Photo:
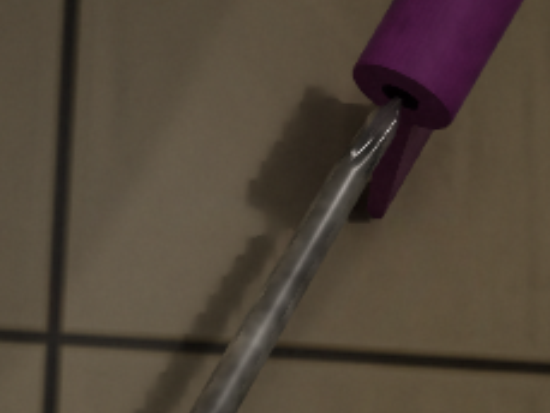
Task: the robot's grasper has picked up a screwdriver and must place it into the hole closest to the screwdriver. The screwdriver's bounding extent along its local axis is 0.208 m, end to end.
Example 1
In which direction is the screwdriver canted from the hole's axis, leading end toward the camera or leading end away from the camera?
away
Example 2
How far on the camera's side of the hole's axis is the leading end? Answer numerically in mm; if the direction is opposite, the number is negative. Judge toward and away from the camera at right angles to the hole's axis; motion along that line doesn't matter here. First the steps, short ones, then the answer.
Leading end at (398, 99), hole at (401, 97)
Gap along the axis ≈ 1.1 mm
Pushed straight in, it lands at (402, 93)
Its miss has a component of 4.1 px toward the camera
Scale that way ≈ 2.48 px/mm
Offset = 4.1 / 2.48 = 1.7 mm
Final answer: 1.7
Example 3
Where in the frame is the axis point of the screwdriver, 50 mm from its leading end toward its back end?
(244, 362)
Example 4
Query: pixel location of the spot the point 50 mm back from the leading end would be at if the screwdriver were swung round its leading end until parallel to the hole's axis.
(231, 382)
